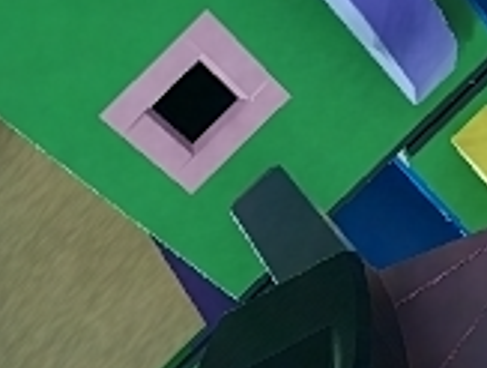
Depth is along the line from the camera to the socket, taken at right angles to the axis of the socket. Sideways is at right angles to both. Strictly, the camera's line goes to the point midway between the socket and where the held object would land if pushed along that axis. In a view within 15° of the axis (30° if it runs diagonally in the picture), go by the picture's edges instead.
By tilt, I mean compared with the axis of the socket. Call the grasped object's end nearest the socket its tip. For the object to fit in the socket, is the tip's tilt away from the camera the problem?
Yes
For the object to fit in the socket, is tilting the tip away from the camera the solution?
No
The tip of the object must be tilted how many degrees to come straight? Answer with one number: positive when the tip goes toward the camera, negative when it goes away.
+14°
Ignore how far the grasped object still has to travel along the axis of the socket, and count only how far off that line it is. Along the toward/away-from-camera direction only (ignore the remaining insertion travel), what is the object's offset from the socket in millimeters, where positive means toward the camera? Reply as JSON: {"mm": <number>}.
{"mm": -3.0}
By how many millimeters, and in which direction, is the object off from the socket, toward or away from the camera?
3.0 mm away from the camera
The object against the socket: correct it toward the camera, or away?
toward the camera
